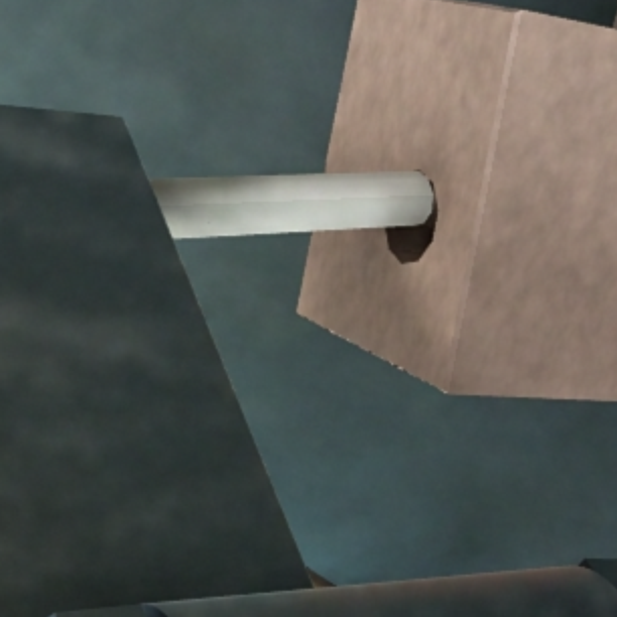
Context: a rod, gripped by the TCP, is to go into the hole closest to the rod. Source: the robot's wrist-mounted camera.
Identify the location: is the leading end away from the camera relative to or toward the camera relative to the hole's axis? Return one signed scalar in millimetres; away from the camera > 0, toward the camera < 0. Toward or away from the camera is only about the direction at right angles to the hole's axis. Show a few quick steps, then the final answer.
Leading end at x=415, y=198, hole at x=410, y=216
Gap along the axis ≈ 0.7 mm
Pushed straight in, it lands at x=421, y=198
Its miss has a component of 8.6 px toward the camera
Scale that way ≈ 5.53 px/mm
Offset = 8.6 / 5.53 = 1.6 mm
=> -1.6
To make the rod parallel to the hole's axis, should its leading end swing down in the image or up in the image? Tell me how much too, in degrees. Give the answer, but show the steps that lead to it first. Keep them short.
Leading end at x=415, y=198
20 mm back along its center line: x=245, y=205
If it were straight, that would be at x=234, y=175
The difference has a component of 27.9 px down in the image
At about 11.13 px/mm, that's 27.9 / 11.13 = 2.5 mm
Its rear end leans asin(2.5 / 20) = 7° that way, so its leading end points up in the image
=> Down, 7 degrees
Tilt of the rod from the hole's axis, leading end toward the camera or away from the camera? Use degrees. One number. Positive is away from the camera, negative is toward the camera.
7
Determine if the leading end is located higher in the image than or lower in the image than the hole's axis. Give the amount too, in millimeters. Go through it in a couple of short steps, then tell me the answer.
Leading end at x=415, y=198, hole at x=410, y=216
Gap along the axis ≈ 0.7 mm
Pushed straight in, it lands at x=421, y=198
Its miss has a component of 18.9 px up in the image
Scale that way ≈ 10.21 px/mm
Offset = 18.9 / 10.21 = 1.9 mm
=> Higher, 1.9 mm
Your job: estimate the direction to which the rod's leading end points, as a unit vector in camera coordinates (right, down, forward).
[0.74, 0.06, 0.67]
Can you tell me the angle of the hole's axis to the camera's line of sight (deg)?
57 degrees
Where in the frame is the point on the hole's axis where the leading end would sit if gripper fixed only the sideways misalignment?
x=405, y=215
